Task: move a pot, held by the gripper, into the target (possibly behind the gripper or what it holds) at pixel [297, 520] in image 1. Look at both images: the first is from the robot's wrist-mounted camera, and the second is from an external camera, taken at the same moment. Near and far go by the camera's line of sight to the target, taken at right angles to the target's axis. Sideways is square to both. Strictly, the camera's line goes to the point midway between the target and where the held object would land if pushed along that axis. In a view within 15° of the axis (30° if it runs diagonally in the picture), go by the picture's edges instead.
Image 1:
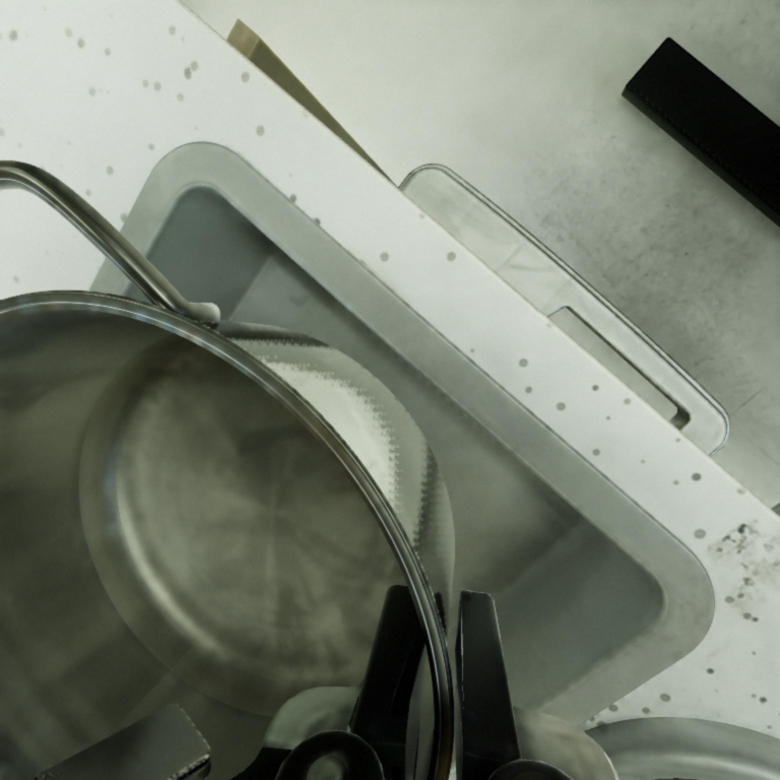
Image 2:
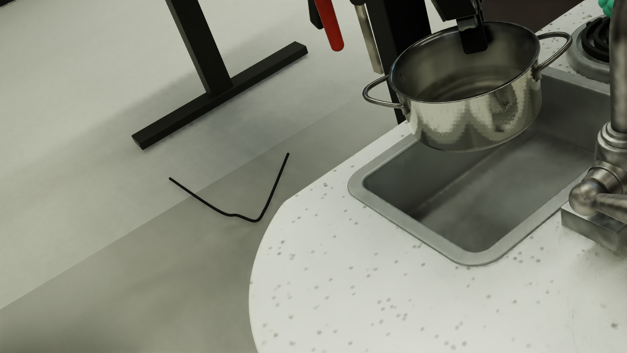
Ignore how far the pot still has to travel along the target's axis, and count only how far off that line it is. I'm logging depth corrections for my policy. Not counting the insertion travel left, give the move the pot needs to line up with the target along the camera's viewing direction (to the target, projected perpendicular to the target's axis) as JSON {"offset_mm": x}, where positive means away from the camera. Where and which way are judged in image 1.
{"offset_mm": 20}

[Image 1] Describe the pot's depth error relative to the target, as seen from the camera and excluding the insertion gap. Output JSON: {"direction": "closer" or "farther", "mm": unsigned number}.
{"direction": "closer", "mm": 20}

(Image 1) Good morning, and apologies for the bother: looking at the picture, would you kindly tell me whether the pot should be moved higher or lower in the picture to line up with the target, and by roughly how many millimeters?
Lower, by 9 mm
